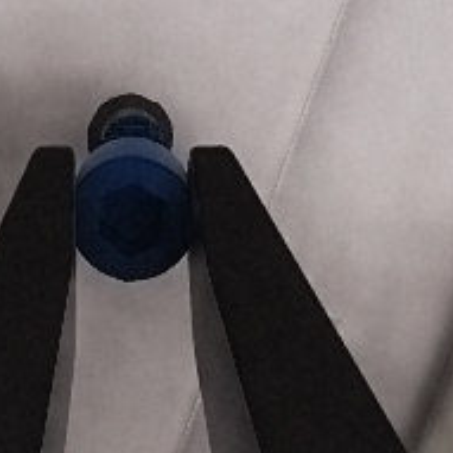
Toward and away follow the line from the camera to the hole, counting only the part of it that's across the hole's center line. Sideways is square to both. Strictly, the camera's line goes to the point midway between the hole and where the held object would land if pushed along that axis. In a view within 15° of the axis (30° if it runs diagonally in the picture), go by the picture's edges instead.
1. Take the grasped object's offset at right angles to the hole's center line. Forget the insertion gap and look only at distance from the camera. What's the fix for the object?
Move it away from the camera.

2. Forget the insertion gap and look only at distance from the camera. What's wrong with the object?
Too close to the camera.

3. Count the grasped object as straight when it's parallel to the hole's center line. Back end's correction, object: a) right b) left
a

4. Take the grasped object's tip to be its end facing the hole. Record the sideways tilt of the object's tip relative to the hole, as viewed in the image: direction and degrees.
Right, 8°

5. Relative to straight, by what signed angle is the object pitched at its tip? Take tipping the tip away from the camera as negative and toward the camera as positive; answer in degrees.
-8°
